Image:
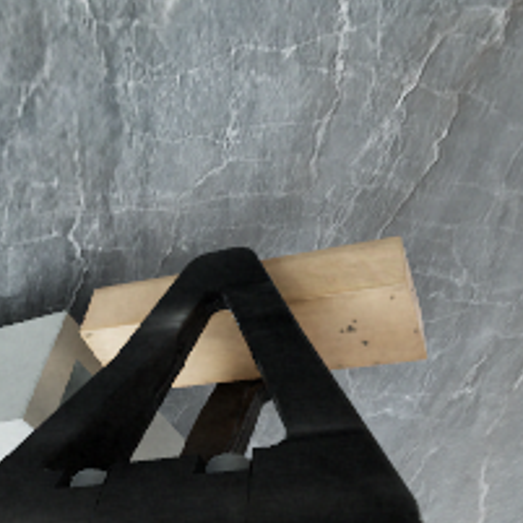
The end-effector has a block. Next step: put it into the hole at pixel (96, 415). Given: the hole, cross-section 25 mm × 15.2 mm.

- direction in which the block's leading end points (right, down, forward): [-0.92, 0.20, 0.34]
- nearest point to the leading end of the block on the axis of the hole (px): [106, 413]
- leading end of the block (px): [108, 341]

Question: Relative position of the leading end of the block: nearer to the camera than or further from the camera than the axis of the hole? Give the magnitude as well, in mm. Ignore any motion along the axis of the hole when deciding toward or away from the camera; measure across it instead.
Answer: 5.2 mm further

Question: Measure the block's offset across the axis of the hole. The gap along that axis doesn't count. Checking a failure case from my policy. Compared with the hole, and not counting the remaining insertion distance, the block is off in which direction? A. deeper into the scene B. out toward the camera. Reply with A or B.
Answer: A
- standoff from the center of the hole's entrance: 3.0 mm
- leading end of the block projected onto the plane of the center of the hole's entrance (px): [99, 343]
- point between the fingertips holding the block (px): [244, 308]

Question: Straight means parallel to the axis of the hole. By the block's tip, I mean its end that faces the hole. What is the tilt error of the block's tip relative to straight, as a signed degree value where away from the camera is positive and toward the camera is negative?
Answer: -7°

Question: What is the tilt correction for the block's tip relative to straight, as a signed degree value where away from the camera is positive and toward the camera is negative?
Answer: +7°
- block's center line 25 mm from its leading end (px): [199, 328]
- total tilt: 8°
